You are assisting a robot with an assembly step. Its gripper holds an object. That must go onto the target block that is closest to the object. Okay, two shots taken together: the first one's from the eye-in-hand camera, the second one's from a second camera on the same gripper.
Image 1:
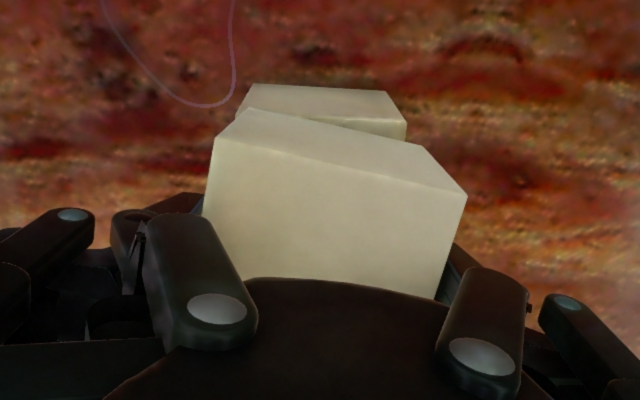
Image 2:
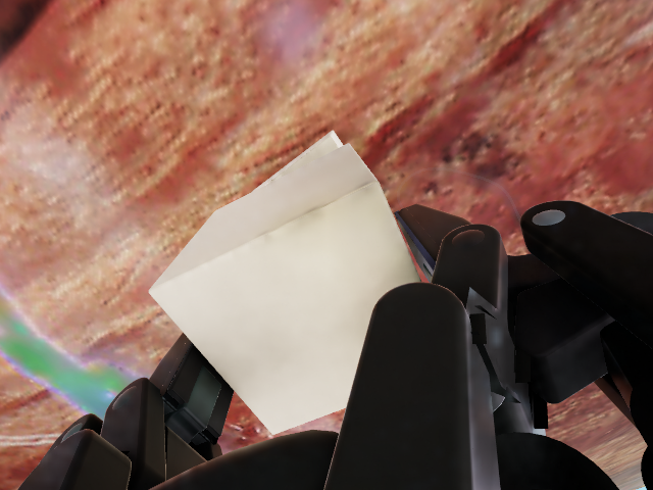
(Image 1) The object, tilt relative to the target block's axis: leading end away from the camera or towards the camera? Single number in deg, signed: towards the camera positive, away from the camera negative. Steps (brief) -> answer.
Leading end at (317, 207)
50 mm back along its center line: (316, 266)
If it were straight, that would be at (318, 280)
The difference has a component of 13.7 px towards the camera
At about 3.32 px/mm, that's 13.7 / 3.32 = 4.1 mm
Its rear end leans asin(4.1 / 50) = 5° that way, so its leading end points away from the camera
Final answer: -5
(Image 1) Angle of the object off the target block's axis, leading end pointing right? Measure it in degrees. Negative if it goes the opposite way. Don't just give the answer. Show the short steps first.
Leading end at (317, 207)
50 mm back along its center line: (316, 266)
If it were straight, that would be at (318, 280)
The difference has a component of 2.0 px left
At about 3.79 px/mm, that's 2.0 / 3.79 = 0.5 mm
Its rear end leans asin(0.5 / 50) = 1° that way, so its leading end points right
Final answer: 1
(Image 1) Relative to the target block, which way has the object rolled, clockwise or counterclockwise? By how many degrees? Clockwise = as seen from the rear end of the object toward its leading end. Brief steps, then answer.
Across its leading end, its midline runs from (233, 189) to (399, 226)
Matched to the target block, that would run from (231, 202) to (402, 212)
So it's rolled about 10° clockwise
Final answer: Clockwise, 10°
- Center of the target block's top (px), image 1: (316, 198)
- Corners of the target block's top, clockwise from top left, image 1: (234, 111), (408, 121), (389, 275), (234, 267)
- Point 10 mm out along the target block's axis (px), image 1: (316, 209)
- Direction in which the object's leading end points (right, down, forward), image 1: [0.00, -0.30, 0.96]
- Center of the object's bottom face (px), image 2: (314, 240)
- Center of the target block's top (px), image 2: (315, 233)
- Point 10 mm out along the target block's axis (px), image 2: (314, 241)
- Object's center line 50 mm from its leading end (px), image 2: (313, 311)
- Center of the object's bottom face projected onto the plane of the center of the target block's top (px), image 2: (315, 233)
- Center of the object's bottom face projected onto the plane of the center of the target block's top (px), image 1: (317, 198)
